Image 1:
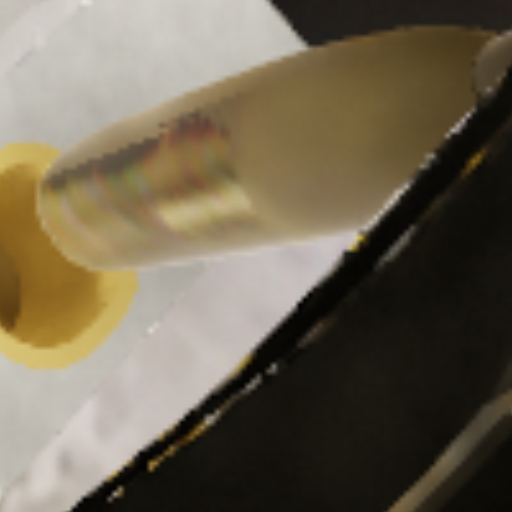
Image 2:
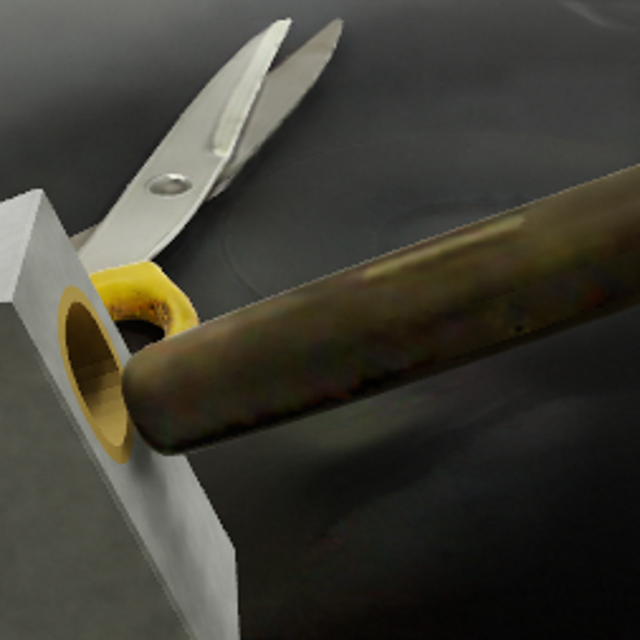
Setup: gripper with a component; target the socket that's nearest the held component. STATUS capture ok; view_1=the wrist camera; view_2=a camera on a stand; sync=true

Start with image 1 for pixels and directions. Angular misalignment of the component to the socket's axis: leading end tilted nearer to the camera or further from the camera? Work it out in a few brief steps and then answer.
If it were straight, the component would be seen about 25° from end-on
It's seen about 22° from end-on
Its rear end leans 25 - 22 = 3° nearer to the camera, so its leading end points further from the camera
Final answer: further

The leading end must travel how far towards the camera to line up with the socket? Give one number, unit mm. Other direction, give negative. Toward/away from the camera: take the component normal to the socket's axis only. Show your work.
Image 1: leading end at [87, 207], socket at [38, 253]
Image 2: leading end at [136, 409], socket at [96, 371]
Let g be the gap along the axis, d the offset away from image 1's camera, and s the offset downward in image 1
s ≈ -2.5 mm
In image 1 it looks 5.6 mm out along the axis: 0.39 g + 0.92 d + 0.02 s = 5.6
In image 2 it looks 2.6 mm out along the axis: 0.96 g + 0.02 d - 0.28 s = 2.6
Solving: g = 1.9 mm, d = 5.3 mm
Final answer: 5.3

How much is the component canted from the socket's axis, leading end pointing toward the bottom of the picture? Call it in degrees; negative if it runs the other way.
-2
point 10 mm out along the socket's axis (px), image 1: [80, 238]
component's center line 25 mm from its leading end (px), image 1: [198, 177]
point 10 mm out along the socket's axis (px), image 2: [185, 342]
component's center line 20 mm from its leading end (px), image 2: [316, 346]
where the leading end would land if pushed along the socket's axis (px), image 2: [120, 414]
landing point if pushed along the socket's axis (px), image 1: [79, 209]
